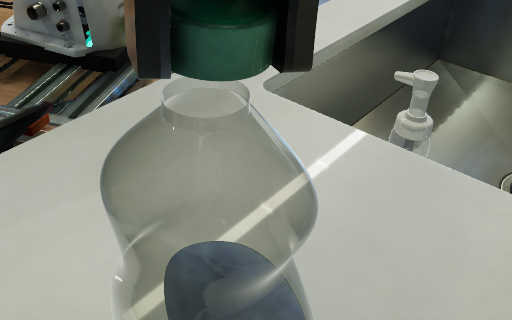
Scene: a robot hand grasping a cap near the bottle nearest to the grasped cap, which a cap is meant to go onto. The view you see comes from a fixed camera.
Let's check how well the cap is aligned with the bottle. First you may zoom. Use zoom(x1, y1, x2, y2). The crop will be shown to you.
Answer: zoom(70, 0, 300, 230)
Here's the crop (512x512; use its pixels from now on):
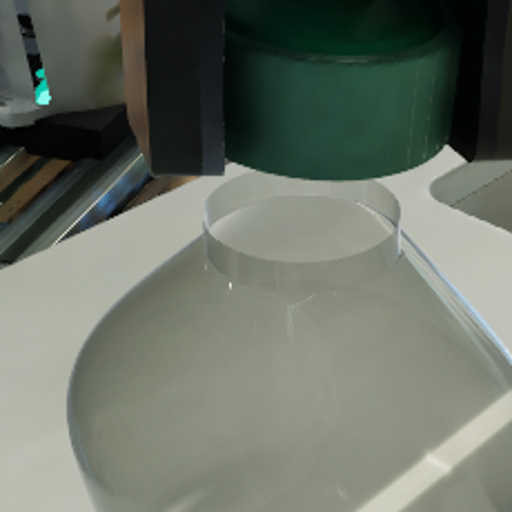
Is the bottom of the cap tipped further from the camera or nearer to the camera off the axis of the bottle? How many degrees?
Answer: Further, 0.8°
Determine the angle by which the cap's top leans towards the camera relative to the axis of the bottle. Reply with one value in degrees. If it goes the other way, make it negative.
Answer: 0.8
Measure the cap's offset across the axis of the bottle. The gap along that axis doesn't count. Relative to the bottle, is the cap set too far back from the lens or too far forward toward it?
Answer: Too far forward toward the lens, 3 mm.
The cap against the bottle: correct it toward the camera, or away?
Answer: away
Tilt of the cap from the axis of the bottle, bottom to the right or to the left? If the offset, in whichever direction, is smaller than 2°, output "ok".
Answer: Left
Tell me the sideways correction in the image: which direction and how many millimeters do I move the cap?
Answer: Left, 2 mm
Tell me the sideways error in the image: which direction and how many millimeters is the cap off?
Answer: Right, 2 mm
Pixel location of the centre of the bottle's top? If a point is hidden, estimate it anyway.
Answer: [302, 241]
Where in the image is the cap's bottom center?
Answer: [315, 116]
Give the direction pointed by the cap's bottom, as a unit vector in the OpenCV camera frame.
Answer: [-0.11, 0.80, 0.59]
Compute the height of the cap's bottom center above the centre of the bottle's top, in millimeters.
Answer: 17 mm
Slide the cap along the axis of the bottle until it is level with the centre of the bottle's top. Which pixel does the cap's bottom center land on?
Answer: [317, 252]
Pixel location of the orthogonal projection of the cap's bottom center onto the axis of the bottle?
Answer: [300, 106]
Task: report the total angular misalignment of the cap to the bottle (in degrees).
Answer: 4.5°
